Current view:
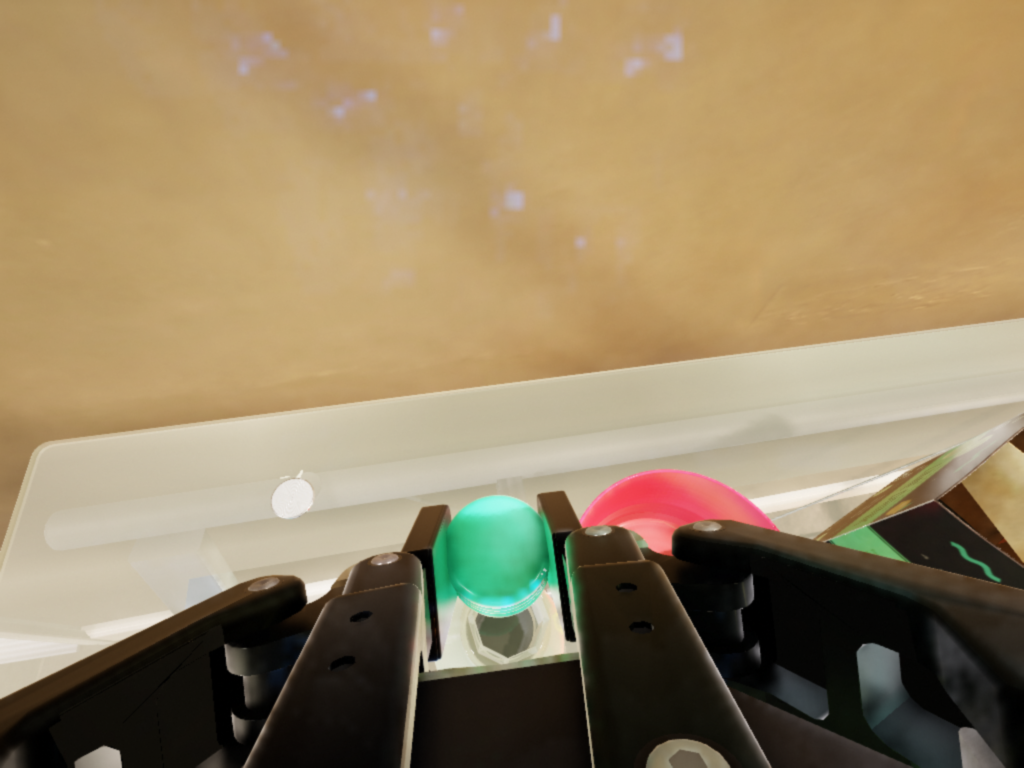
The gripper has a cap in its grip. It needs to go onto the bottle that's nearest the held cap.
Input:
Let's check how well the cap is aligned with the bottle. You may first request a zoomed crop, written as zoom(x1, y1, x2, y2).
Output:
zoom(320, 430, 620, 730)
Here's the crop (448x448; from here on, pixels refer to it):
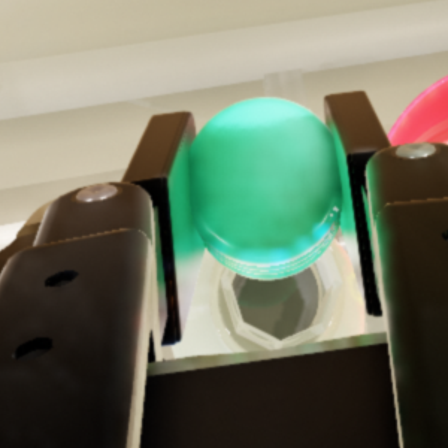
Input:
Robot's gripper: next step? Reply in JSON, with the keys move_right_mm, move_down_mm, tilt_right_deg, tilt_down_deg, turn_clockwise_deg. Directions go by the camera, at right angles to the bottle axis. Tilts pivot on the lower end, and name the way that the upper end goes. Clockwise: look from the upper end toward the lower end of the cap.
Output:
{"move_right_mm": 2.6, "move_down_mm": 12.5, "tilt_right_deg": 5, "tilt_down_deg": 3, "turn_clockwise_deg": 0}
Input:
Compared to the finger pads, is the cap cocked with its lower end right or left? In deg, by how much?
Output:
1° right
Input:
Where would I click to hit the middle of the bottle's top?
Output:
(282, 281)
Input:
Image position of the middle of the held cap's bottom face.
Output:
(268, 200)
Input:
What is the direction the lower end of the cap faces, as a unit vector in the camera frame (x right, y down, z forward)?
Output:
[0.03, 0.56, 0.83]
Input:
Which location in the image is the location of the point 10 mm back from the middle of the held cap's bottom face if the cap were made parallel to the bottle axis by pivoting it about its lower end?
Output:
(271, 187)
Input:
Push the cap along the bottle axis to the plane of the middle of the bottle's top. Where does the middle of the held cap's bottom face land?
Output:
(267, 203)
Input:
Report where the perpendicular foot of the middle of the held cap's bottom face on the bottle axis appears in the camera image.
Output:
(283, 279)
